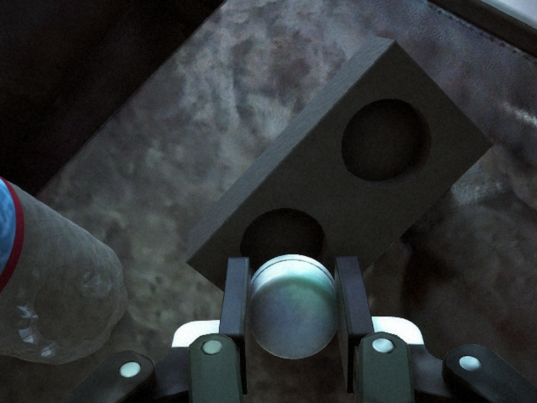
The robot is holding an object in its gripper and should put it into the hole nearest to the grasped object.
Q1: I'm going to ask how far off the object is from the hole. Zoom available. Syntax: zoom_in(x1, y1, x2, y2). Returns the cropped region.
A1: zoom_in(160, 140, 400, 380)
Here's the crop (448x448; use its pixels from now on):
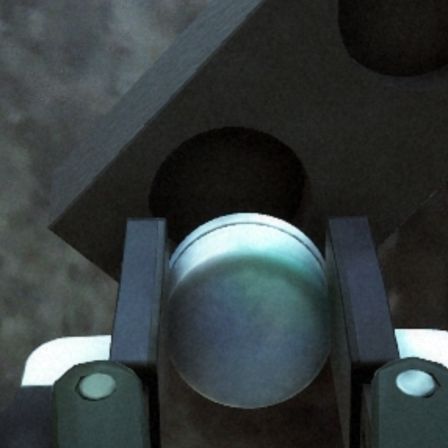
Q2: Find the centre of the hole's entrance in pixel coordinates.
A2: (231, 204)
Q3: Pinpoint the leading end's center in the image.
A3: (246, 293)
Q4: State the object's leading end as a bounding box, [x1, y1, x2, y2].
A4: [162, 212, 330, 371]
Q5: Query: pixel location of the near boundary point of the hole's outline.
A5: (209, 129)
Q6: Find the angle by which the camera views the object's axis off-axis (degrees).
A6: 22°
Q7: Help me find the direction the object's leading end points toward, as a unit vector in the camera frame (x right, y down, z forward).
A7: [0.00, -0.21, 0.98]
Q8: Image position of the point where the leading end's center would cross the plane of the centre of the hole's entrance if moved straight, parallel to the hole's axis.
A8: (237, 257)
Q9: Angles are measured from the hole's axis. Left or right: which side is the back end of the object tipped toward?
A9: Left
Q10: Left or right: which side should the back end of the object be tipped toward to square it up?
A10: Right
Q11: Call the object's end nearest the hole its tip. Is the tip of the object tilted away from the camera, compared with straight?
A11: Yes
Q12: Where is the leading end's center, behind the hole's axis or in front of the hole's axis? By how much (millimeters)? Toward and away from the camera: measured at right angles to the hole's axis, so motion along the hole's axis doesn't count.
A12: Behind, 10.4 mm
